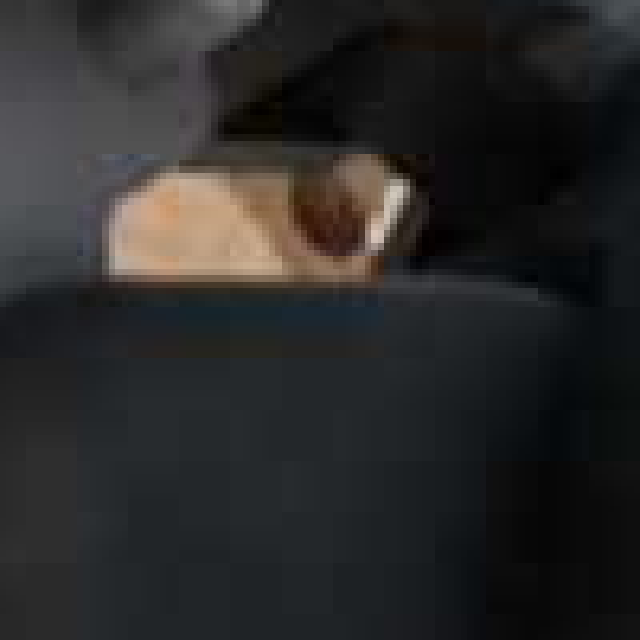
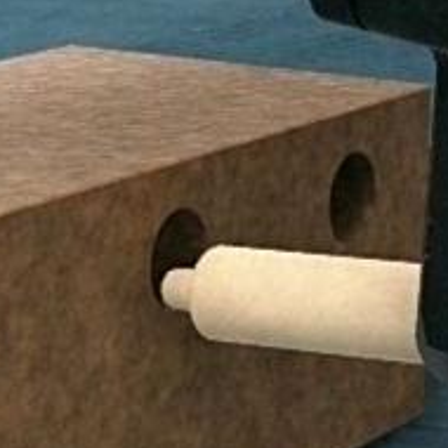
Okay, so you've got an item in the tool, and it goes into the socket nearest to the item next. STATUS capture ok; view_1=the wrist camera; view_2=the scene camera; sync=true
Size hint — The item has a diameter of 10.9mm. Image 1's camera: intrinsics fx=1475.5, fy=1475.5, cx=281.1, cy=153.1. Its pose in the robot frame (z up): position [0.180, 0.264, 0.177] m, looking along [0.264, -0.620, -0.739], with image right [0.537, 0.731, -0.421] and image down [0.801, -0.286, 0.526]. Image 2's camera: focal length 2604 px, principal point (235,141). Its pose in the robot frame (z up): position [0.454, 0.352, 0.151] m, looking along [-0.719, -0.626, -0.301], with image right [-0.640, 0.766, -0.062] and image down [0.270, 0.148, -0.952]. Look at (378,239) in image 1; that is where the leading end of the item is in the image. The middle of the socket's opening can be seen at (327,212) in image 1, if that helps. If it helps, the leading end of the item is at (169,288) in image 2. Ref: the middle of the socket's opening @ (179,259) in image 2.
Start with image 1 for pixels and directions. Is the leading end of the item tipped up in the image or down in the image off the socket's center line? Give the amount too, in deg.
Up, 2°
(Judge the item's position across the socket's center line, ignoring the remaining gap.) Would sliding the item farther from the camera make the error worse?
Yes
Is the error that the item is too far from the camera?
Yes
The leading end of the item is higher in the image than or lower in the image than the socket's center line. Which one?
Lower
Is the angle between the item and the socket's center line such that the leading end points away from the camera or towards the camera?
Away
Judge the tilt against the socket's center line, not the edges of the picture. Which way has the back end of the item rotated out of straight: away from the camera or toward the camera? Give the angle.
Toward the camera, 3°
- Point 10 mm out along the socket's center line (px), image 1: (384,181)
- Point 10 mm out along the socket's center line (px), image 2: (250,270)
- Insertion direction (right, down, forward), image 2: [-0.85, -0.11, 0.52]
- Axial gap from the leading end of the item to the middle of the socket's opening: 2.7 mm
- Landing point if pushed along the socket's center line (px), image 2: (150,284)
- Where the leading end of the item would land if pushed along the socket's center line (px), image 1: (363,247)
